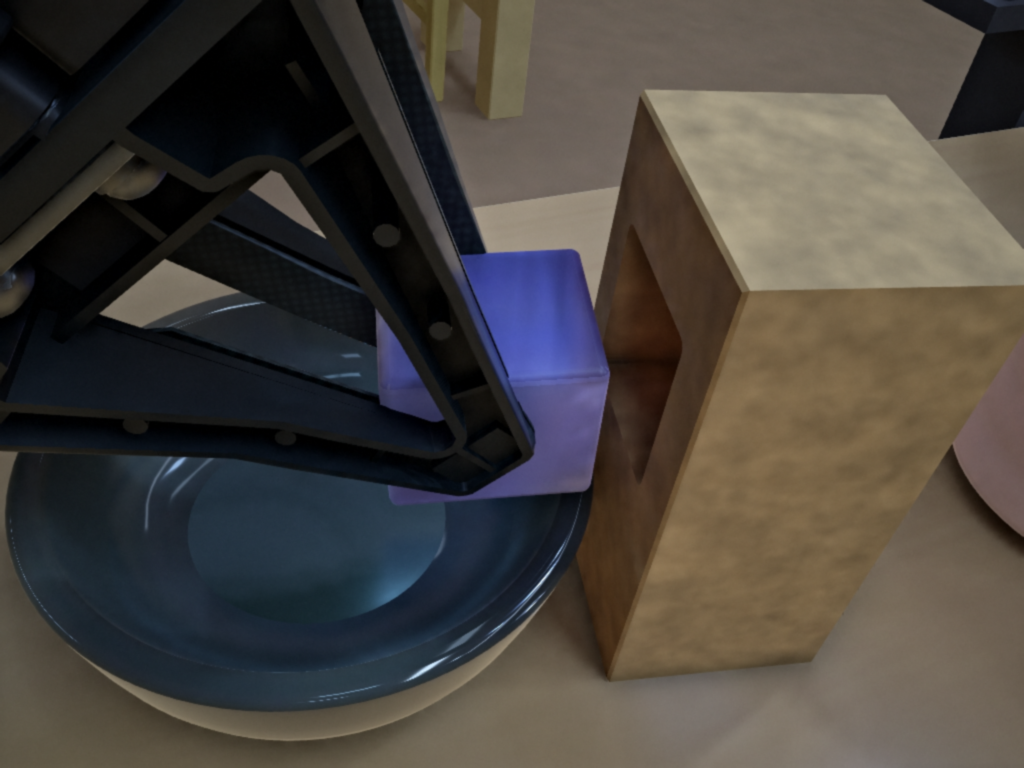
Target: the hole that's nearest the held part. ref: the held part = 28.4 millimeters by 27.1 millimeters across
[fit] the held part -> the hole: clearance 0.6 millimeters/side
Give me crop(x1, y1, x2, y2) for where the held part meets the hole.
crop(300, 90, 730, 520)
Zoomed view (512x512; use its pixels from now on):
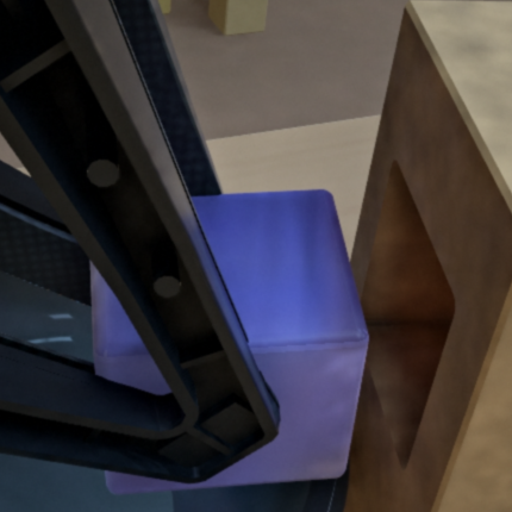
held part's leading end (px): [340, 334]
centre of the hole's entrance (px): [399, 315]
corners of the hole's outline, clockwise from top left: [394, 154], [457, 304], [403, 475], [355, 324]
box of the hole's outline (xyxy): [355, 154, 457, 475]
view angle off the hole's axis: 72°
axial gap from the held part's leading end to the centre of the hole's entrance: 6 mm
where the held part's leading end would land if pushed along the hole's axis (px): [387, 332]
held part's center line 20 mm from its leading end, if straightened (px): [188, 339]

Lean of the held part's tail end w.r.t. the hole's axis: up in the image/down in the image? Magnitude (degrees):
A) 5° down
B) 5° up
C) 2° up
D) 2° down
D

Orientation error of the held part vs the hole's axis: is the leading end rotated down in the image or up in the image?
up

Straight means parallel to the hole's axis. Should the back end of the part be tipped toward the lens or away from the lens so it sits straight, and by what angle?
Toward the lens, 4°

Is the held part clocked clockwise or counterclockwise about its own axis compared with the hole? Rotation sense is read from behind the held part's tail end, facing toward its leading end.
clockwise

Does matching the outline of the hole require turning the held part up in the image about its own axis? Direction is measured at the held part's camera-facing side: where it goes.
yes

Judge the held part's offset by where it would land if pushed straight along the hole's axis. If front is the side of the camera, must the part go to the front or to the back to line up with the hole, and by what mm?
To the front, 5 mm.

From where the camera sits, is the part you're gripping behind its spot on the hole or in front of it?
Behind
